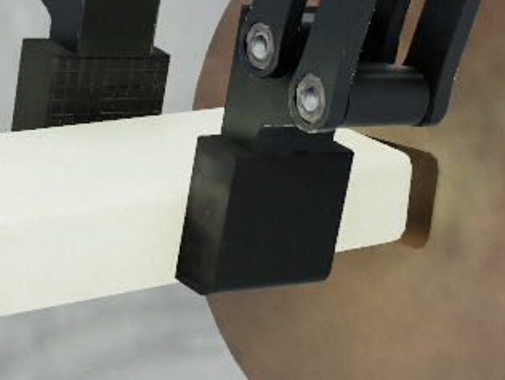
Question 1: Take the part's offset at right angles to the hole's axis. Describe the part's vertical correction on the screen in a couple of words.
Move it down
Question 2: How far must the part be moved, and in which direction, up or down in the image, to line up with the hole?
1.9 mm down
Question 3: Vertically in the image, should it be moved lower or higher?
Lower
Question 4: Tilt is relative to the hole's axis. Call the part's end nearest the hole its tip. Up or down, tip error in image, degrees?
Up 7°
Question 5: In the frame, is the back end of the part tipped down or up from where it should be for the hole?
down
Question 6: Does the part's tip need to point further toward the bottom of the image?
Yes
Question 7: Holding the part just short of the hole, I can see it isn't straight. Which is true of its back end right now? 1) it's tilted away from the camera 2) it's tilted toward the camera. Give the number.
1
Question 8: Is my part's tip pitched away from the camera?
No.
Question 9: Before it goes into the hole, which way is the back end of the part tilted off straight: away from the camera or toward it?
The back end is tilted 4° away from the camera.
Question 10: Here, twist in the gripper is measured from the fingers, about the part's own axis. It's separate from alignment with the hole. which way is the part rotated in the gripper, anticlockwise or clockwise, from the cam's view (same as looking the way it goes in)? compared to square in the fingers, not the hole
anticlockwise
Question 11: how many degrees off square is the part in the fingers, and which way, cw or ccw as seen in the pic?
3° ccw
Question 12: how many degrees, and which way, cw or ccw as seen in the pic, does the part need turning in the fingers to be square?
3° cw
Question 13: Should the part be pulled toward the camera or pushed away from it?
pushed
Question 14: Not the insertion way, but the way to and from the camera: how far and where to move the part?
2.6 mm farther from the camera
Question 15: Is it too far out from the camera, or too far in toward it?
Too far in toward the camera, 2.6 mm.
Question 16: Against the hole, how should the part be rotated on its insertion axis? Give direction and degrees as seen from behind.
Anticlockwise 5°
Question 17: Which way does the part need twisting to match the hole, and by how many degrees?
Counterclockwise, 5°
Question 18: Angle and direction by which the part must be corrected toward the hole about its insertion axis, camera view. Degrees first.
5° counterclockwise
